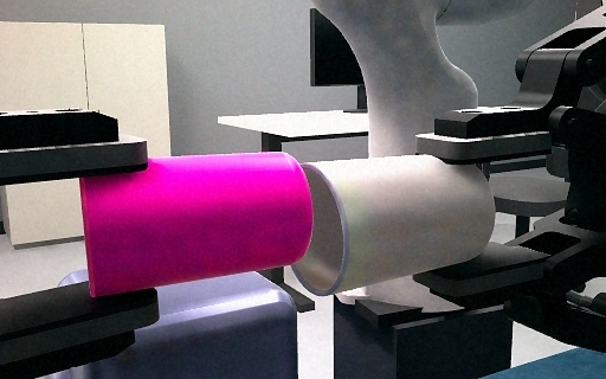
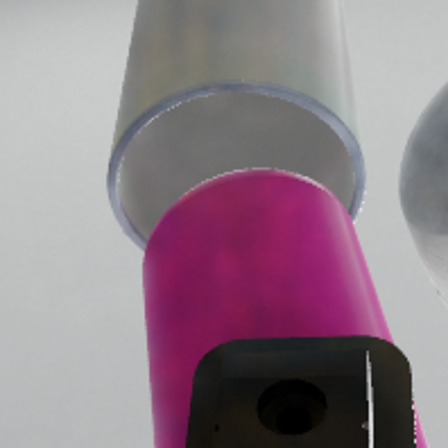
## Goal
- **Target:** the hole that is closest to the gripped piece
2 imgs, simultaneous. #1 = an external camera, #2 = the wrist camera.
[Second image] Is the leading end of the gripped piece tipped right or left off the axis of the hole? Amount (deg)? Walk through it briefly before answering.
Leading end at [245, 239]
10 mm back along its center line: [259, 290]
If it were straight, that would be at [247, 292]
The difference has a component of 12.1 px right
At about 7.56 px/mm, that's 12.1 / 7.56 = 1.6 mm
Its rear end leans asin(1.6 / 10) = 9° that way, so its leading end points left
=> left, 9°

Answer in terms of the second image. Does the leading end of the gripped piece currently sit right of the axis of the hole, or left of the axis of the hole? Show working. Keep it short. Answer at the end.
Leading end at [245, 239], hole at [236, 188]
Gap along the axis ≈ 3.2 mm
Pushed straight in, it lands at [245, 223]
Its miss has a component of 7.3 px right
Scale that way ≈ 7.17 px/mm
Offset = 7.3 / 7.17 = 1.0 mm
=> right

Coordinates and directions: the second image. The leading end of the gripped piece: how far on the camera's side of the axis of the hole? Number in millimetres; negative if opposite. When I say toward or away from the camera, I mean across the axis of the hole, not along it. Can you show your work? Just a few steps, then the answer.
The second image: leading end at [245, 239], hole at [236, 188]
The first image: leading end at [298, 206], hole at [309, 229]
Let g be the gap along the axis, d the offset away from the second image's camera, and s the offset to the right in the second image
s ≈ 1.0 mm
In the second image it looks 7.1 mm out along the axis: 0.66 g + 0.75 d = 7.1
In the first image it looks 2.1 mm out along the axis: 0.88 g - 0.18 d + 0.44 s = 2.1
Solving: g = 3.2 mm, d = 6.6 mm
=> -6.6
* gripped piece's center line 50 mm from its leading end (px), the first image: [100, 227]
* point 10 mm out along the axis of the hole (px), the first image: [276, 235]
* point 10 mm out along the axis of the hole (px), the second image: [238, 239]
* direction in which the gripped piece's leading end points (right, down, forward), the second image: [-0.15, -0.51, 0.85]
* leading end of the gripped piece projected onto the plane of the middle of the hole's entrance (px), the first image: [308, 205]
